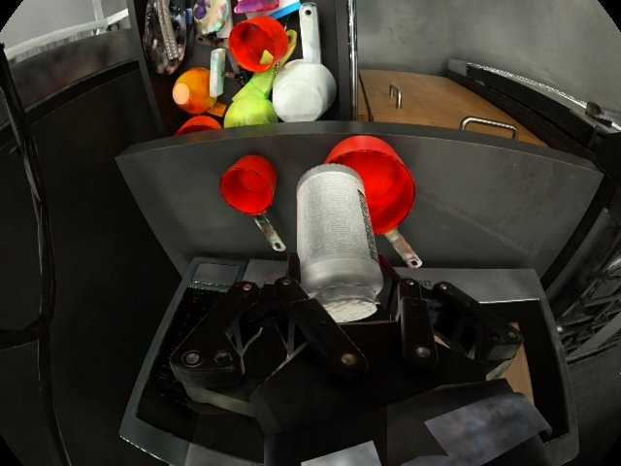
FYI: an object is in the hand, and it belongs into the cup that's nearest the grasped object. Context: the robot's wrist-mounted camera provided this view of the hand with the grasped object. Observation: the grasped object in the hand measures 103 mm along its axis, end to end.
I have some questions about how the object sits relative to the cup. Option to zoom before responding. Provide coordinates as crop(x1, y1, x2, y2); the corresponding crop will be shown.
crop(130, 0, 450, 320)
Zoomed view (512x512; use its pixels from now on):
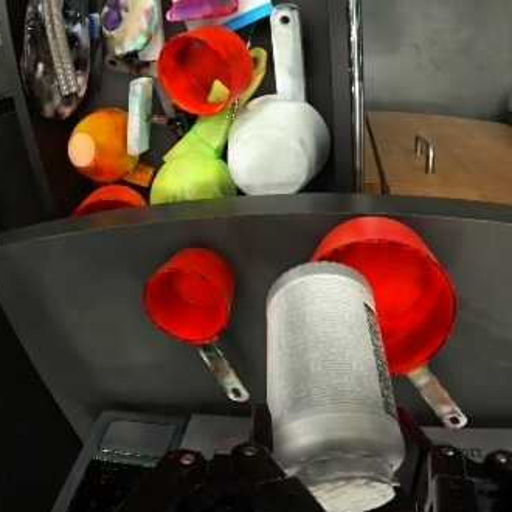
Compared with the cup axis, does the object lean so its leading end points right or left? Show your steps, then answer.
Leading end at [319, 298]
50 mm back along its center line: [328, 381]
If it were straight, that would be at [310, 367]
The difference has a component of 17.0 px right
At about 2.4 px/mm, that's 17.0 / 2.4 = 7.1 mm
Its back end leans asin(7.1 / 50) = 8° that way, so its leading end points left
=> Left
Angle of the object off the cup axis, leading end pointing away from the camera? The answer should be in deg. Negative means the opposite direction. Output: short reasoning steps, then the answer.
If it were straight, the object would be seen about 34° from end-on
It's seen about 44° from end-on
Its back end leans 44 - 34 = 10° away from the camera, so its leading end points toward the camera
=> -10
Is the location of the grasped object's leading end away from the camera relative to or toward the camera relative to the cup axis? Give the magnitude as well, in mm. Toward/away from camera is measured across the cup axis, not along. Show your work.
Leading end at [319, 298], cup at [374, 316]
Gap along the axis ≈ 13.4 mm
Pushed straight in, it lands at [321, 284]
Its miss has a component of 30.1 px toward the camera
Scale that way ≈ 1.54 px/mm
Offset = 30.1 / 1.54 = 19.5 mm
=> 19.5 mm toward
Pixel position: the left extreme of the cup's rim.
[294, 314]
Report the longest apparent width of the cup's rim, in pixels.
157
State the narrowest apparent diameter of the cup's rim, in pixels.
131
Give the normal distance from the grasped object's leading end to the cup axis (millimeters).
35.3
